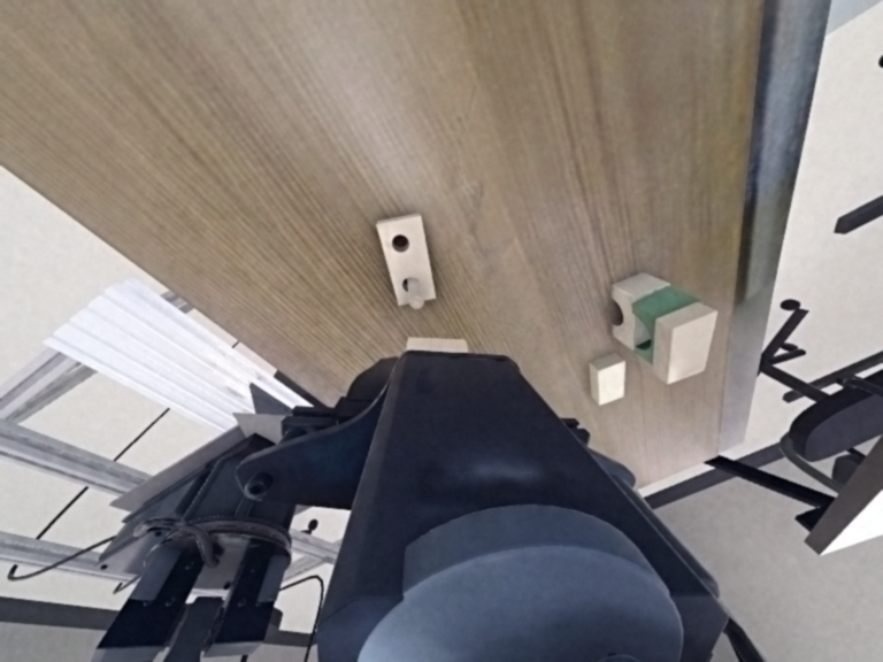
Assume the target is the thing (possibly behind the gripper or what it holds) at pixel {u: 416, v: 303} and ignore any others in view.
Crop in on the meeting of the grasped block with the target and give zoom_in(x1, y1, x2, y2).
zoom_in(360, 280, 490, 410)
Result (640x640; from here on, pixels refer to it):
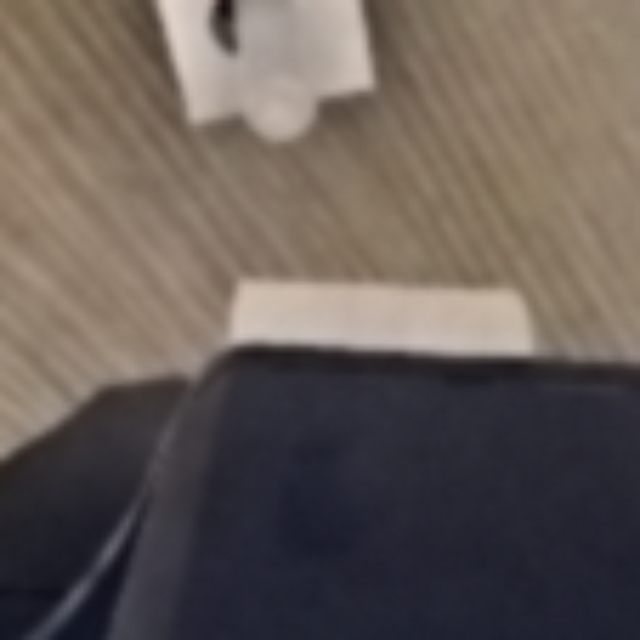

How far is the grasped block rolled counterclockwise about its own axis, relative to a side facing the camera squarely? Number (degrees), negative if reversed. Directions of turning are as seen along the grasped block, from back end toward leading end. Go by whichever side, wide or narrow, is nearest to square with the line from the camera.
-4

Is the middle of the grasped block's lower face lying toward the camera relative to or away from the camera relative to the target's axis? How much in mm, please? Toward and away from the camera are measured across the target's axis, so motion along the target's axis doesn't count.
away, 18 mm

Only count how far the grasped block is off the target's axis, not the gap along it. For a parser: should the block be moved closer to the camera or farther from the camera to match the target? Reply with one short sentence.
It should be moved closer to the camera.

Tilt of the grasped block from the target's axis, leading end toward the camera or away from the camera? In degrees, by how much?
away, 4°

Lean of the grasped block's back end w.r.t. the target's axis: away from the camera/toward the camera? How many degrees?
toward, 4°

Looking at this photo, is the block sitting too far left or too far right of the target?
It's sitting too far right.

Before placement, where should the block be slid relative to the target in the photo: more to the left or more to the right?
It should be slid more to the left.

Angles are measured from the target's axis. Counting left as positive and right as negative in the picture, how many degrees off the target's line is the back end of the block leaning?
6°

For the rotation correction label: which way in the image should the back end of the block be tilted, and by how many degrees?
Right, 6°

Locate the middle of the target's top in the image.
[280, 111]

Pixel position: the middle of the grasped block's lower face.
[373, 398]

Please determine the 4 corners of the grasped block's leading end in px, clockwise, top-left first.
[234, 276], [525, 287], [498, 508], [234, 501]

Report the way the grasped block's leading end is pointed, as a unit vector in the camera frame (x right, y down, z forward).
[-0.04, -0.47, 0.88]

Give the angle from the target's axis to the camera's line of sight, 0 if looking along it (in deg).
25°

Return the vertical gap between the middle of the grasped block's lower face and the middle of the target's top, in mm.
38 mm

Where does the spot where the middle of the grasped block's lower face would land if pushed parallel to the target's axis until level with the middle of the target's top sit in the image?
[337, 223]

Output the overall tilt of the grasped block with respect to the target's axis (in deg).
7°
